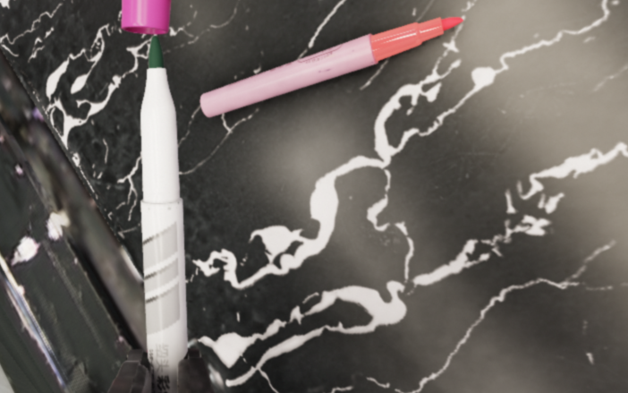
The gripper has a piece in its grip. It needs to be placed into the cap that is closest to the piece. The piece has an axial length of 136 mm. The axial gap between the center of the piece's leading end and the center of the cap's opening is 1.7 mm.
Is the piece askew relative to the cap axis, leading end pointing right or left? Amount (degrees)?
6° left
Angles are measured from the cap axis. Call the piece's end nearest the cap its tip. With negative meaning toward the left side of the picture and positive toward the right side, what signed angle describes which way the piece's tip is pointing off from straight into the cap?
-6°
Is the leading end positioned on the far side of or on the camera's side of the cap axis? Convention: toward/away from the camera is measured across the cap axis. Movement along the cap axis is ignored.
Camera's side
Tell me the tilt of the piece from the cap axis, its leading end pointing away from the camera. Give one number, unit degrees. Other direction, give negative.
1
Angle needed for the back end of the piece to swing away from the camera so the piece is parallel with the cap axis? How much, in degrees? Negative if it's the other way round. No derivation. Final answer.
1
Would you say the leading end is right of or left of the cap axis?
Right
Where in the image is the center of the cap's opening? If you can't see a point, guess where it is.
(145, 30)
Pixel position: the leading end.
(155, 35)
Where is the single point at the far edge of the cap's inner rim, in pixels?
(145, 33)
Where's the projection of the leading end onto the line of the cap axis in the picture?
(144, 38)
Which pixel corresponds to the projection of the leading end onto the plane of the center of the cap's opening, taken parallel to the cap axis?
(155, 27)
